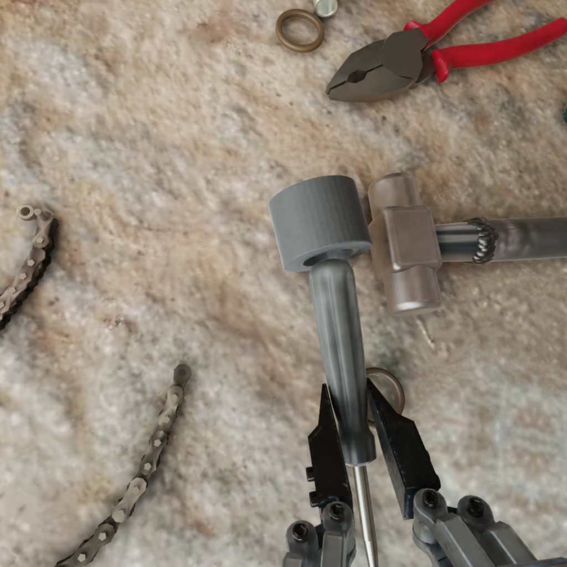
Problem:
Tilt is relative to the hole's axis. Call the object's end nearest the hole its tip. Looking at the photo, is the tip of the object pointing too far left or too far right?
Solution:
It's pointing too far right.

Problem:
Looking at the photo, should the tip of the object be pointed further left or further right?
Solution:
It should be pointed further left.
